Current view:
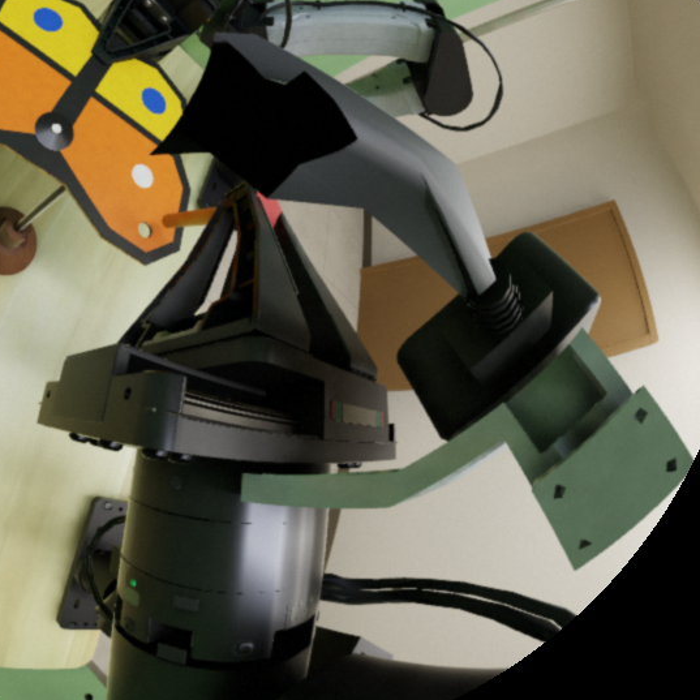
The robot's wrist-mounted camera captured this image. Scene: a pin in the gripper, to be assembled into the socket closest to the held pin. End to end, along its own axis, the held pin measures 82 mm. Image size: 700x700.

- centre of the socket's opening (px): [145, 229]
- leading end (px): [167, 221]
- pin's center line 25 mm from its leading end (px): [189, 218]
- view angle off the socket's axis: 37 degrees
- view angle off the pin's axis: 28 degrees
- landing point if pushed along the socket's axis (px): [150, 228]
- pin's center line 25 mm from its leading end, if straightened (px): [195, 209]

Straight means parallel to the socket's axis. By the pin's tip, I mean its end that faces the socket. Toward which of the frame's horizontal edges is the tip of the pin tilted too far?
Toward the top edge

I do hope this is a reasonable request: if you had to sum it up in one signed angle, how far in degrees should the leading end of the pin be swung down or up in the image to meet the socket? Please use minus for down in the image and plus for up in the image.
-8°

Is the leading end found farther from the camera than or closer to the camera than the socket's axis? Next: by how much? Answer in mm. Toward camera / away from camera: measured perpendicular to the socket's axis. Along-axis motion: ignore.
4.3 mm farther

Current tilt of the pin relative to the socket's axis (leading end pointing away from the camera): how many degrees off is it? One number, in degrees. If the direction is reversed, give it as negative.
13
